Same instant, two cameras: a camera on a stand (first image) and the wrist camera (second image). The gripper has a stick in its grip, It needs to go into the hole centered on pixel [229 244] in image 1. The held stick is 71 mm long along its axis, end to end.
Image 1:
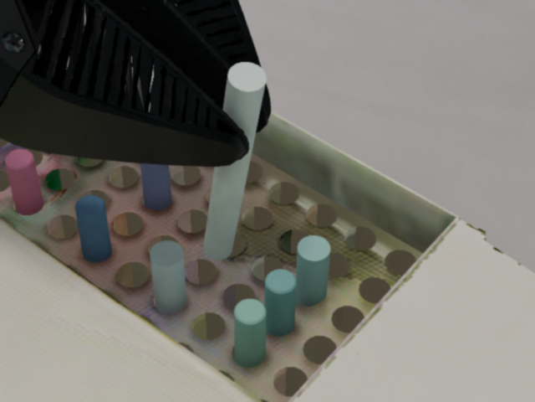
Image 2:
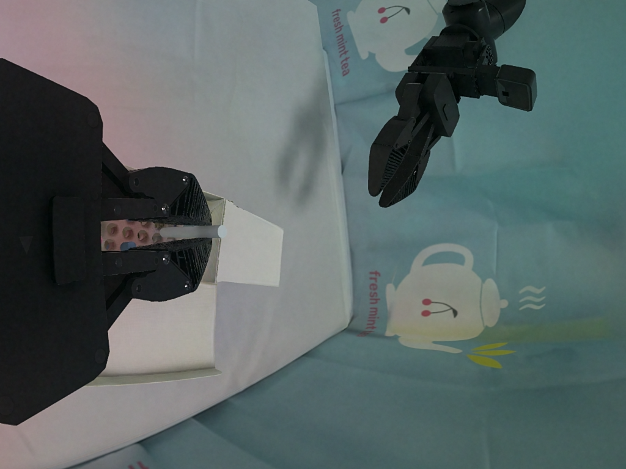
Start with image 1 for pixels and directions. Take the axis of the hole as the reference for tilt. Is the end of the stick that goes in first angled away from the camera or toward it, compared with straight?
away
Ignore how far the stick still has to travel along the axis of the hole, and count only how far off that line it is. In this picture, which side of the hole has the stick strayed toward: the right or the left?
It has strayed toward the left.
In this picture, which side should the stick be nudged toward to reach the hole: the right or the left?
It should be nudged toward the right.
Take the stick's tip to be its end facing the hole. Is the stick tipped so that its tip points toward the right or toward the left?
Its tip points toward the left.
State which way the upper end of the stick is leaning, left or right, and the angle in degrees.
Right, 6 degrees
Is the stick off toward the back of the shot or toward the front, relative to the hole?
Toward the front
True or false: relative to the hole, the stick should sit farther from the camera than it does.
True
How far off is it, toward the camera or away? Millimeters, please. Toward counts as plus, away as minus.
+7 mm
